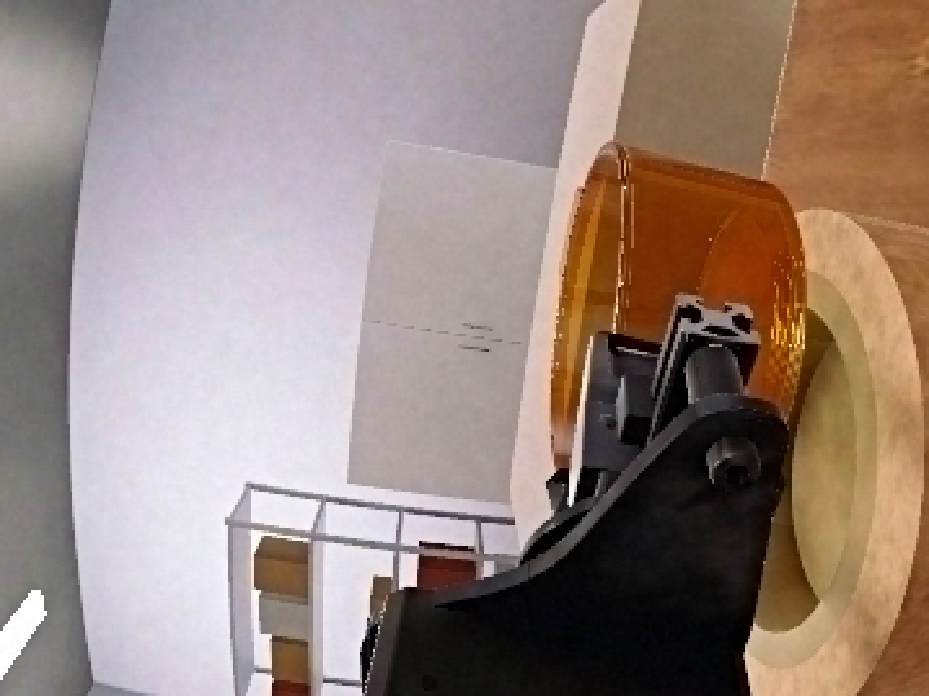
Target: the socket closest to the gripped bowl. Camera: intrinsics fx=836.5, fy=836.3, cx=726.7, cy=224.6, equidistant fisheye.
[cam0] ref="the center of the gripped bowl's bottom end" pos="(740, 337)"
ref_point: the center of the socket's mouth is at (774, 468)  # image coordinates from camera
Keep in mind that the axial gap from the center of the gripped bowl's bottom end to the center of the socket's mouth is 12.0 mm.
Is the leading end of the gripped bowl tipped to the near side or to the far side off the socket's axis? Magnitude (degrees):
0°

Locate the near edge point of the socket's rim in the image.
(854, 488)

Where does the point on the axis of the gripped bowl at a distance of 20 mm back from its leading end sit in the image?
(663, 327)

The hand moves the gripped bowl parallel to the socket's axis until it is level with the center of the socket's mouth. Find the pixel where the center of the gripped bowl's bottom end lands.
(784, 342)

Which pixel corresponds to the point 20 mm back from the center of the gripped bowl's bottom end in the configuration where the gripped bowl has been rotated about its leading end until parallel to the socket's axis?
(663, 327)
